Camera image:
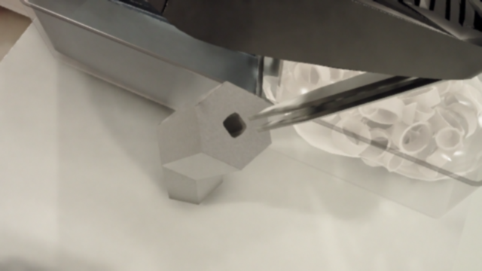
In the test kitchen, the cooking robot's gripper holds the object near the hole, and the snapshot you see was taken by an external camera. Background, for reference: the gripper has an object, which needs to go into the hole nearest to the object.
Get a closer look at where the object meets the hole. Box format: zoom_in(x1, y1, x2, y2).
zoom_in(140, 60, 290, 210)
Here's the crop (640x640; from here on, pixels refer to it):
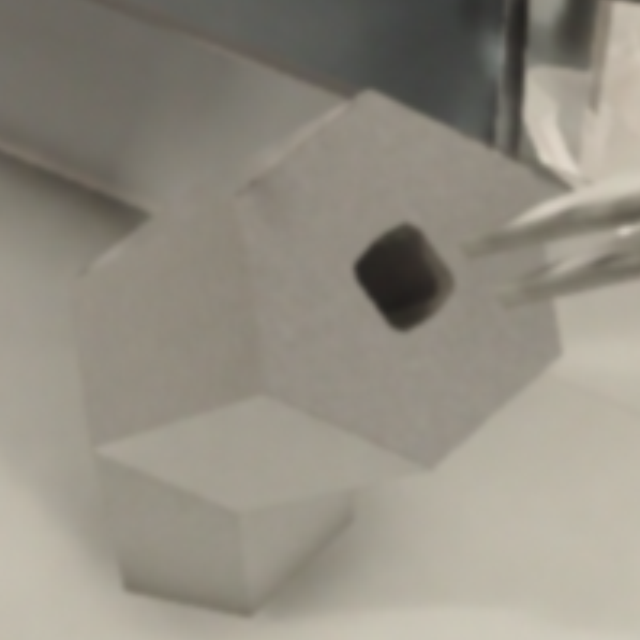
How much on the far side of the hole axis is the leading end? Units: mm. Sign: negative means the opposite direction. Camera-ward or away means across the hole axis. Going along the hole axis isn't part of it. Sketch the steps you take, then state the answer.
Leading end at (483, 271), hole at (404, 277)
Gap along the axis ≈ 32.0 mm
Pushed straight in, it lands at (315, 332)
Its miss has a component of 103.4 px nearer to the camera
Scale that way ≈ 10.16 px/mm
Offset = 103.4 / 10.16 = 10.2 mm
Answer: -10.2
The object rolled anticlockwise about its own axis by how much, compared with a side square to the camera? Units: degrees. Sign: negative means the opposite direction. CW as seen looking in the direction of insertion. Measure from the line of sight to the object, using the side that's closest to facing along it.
22
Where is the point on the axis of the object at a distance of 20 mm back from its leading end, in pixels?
(618, 229)
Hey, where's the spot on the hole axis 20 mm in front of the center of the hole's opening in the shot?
(510, 237)
